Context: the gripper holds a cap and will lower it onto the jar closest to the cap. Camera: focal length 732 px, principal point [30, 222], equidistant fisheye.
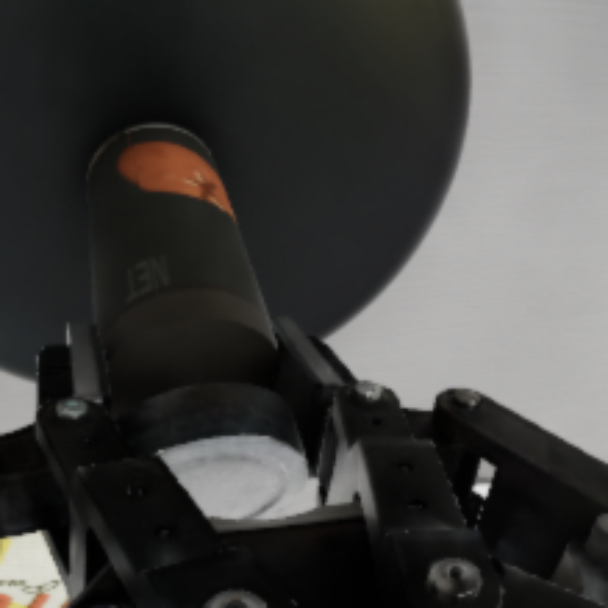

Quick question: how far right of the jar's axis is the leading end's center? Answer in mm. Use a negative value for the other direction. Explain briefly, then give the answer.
Leading end at [197, 443], jar at [192, 390]
Gap along the axis ≈ 11.6 mm
Pushed straight on, it lands at [190, 402]
Its miss has a component of 3.7 px left
Scale that way ≈ 4.68 px/mm
Offset = 3.7 / 4.68 = 0.8 mm
=> -0.8
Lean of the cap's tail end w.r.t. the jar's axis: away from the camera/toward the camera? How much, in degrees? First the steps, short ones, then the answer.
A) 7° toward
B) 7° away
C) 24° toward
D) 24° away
Leading end at [197, 443]
10 mm back along its center line: [205, 485]
If it were straight, that would be at [204, 482]
The difference has a component of 3.5 px away from the camera
At about 2.91 px/mm, that's 3.5 / 2.91 = 1.2 mm
Its tail end leans asin(1.2 / 10) = 7° that way, so its leading end points toward the camera
=> B
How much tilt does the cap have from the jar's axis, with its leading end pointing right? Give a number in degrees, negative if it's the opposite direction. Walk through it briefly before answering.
Leading end at [197, 443]
10 mm back along its center line: [205, 485]
If it were straight, that would be at [204, 482]
The difference has a component of 0.7 px right
At about 5.13 px/mm, that's 0.7 / 5.13 = 0.1 mm
Its tail end leans asin(0.1 / 10) = 1° that way, so its leading end points left
=> -1
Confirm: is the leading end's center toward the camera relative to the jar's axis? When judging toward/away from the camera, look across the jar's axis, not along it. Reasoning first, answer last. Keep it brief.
Leading end at [197, 443], jar at [192, 390]
Gap along the axis ≈ 11.6 mm
Pushed straight on, it lands at [190, 402]
Its miss has a component of 10.6 px away from the camera
Scale that way ≈ 3.13 px/mm
Offset = 10.6 / 3.13 = 3.4 mm
=> no
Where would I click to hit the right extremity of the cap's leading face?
[294, 421]
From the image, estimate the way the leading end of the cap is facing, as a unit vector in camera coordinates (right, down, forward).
[-0.02, -0.64, 0.77]
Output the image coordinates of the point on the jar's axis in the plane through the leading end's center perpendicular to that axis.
[199, 432]
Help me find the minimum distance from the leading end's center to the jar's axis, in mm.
3.5
